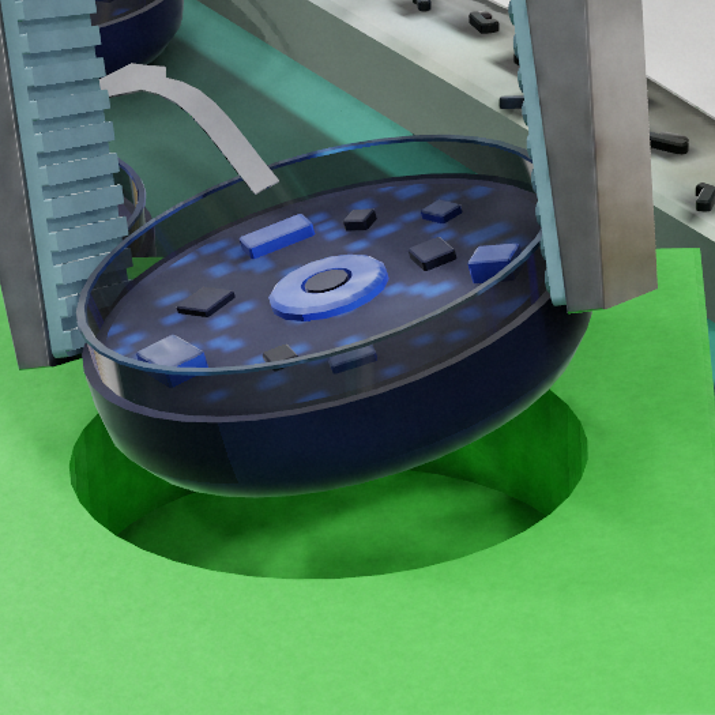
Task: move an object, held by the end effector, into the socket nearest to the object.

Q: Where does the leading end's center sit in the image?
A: (357, 386)
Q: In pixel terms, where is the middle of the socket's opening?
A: (328, 452)
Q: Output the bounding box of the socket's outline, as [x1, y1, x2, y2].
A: [68, 340, 587, 578]
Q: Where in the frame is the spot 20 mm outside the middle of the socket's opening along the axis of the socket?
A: (322, 312)
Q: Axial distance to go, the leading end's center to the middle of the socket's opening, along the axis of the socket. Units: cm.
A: 0.8 cm
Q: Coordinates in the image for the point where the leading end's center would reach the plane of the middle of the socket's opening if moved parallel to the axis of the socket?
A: (359, 440)
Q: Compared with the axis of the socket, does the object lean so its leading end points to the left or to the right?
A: right
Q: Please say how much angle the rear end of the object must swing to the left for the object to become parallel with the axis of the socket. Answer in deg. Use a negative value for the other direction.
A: -13
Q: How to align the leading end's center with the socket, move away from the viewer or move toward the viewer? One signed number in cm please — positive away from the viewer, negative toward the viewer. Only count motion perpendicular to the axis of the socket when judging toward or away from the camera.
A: -0.3
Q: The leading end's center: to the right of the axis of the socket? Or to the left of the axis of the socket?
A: right
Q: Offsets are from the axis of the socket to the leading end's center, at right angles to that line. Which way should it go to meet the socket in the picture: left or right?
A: Left
